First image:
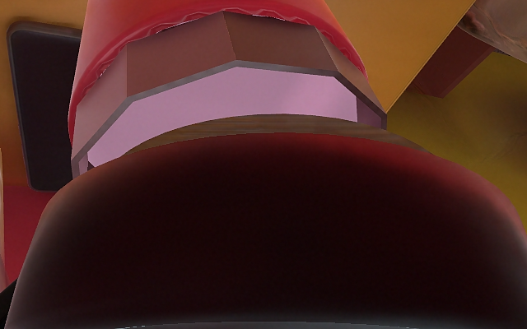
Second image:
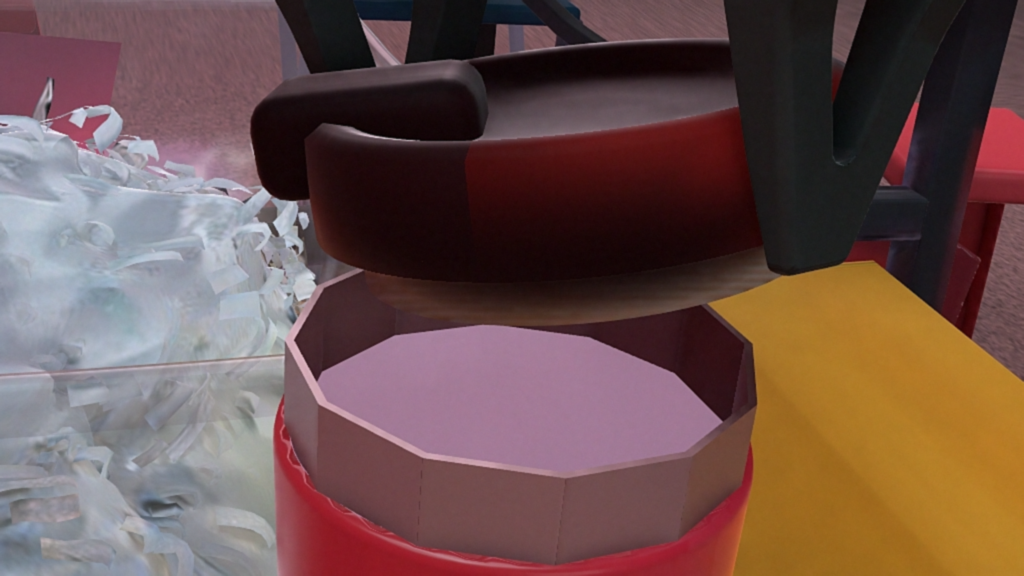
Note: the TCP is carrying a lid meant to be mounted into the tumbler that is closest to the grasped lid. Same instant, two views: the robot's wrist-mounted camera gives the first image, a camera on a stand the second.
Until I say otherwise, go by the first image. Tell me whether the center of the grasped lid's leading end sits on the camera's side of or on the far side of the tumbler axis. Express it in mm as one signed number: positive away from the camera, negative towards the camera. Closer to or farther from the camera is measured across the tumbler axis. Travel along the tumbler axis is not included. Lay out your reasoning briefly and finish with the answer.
The first image: leading end at [275, 229], tumbler at [240, 188]
The second image: leading end at [591, 248], tumbler at [525, 343]
Let g be the gap along the axis, d the offset away from the first image's camera, and s the offset to the right in the first image
s ≈ 5.3 mm
In the first image it looks 10.0 mm out along the axis: 0.83 g + 0.56 d - 0.02 s = 10.0
In the second image it looks 16.2 mm out along the axis: 0.88 g - 0.36 d - 0.31 s = 16.2
Solving: g = 17.2 mm, d = -7.5 mm
Answer: -7.5
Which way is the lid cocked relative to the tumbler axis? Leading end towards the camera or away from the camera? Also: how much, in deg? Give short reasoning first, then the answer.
Leading end at [275, 229]
10 mm back along its center line: [275, 276]
If it were straight, that would be at [287, 273]
The difference has a component of 0.7 px away from the camera
At about 1.9 px/mm, that's 0.7 / 1.9 = 0.4 mm
Its rear end leans asin(0.4 / 10) = 2° that way, so its leading end points towards the camera
Answer: towards, 2°
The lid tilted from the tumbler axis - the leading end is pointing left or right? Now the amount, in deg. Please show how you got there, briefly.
Leading end at [275, 229]
10 mm back along its center line: [275, 276]
If it were straight, that would be at [287, 273]
The difference has a component of 12.6 px left
At about 5.13 px/mm, that's 12.6 / 5.13 = 2.5 mm
Its rear end leans asin(2.5 / 10) = 14° that way, so its leading end points right
Answer: right, 14°
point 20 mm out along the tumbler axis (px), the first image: [257, 261]
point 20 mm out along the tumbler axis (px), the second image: [536, 232]
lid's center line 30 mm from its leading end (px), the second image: [571, 62]
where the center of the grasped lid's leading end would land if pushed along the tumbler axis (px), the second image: [579, 342]
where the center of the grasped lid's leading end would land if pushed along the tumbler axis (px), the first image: [257, 165]
